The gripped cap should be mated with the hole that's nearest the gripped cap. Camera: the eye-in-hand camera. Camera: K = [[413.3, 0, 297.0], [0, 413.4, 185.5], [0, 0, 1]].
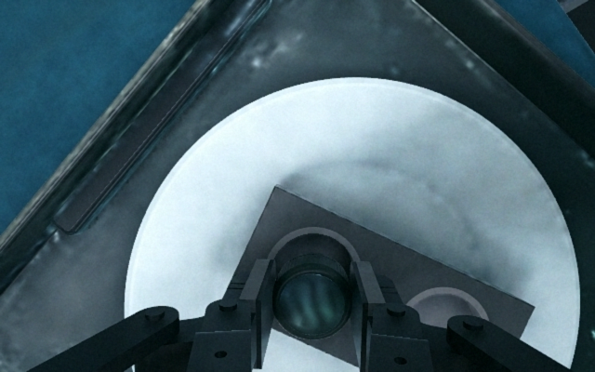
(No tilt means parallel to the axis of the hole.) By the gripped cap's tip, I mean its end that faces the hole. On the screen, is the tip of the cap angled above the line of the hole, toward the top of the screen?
Yes

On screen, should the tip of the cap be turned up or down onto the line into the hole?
down

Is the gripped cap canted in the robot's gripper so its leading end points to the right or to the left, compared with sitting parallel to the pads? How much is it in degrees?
0°

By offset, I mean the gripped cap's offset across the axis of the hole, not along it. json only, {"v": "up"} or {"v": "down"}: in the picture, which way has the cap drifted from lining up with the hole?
{"v": "down"}

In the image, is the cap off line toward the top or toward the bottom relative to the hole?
Toward the bottom

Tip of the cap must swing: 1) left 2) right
1
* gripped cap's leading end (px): (312,286)
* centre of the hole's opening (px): (313,276)
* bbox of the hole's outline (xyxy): [270, 233, 355, 318]
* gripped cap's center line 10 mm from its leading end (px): (312,297)
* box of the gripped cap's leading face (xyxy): [276, 251, 349, 320]
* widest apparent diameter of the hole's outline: 86 px
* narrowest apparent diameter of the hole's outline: 85 px
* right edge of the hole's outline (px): (356,276)
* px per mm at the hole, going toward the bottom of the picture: 2.5
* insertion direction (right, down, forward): [-0.02, -0.03, 1.00]

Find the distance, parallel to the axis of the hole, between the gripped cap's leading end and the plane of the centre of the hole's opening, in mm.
Unclear from nearly end-on: roughly 0 to 7 mm. A side view would help.
